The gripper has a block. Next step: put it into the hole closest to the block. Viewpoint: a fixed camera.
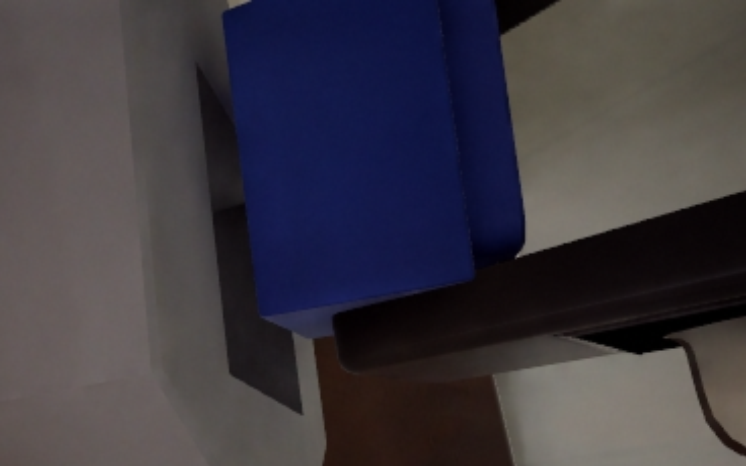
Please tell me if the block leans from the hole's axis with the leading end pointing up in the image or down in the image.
up

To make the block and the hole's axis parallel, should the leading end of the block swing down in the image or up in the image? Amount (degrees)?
2° down

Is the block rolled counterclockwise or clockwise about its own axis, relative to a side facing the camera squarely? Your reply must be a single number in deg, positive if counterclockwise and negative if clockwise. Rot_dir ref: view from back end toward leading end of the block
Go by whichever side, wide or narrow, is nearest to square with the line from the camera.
-17

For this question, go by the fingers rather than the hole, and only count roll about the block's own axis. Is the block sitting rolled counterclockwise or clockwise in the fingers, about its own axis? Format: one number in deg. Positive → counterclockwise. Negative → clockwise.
7

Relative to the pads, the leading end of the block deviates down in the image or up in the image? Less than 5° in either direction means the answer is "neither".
neither

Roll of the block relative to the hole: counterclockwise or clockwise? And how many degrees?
9° counterclockwise

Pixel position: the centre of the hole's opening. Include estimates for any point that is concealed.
(257, 263)

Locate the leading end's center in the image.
(270, 203)

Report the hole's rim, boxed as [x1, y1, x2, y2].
[194, 59, 303, 416]

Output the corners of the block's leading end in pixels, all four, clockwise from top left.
(220, 10), (278, 124), (306, 339), (258, 317)

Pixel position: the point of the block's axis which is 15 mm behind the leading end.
(404, 169)

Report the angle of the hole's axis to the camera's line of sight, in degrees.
78

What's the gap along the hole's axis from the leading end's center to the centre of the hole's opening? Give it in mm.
2.8 mm

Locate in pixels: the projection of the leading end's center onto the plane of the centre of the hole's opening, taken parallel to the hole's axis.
(248, 209)

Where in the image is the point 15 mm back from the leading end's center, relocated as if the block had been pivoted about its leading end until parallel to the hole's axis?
(403, 164)
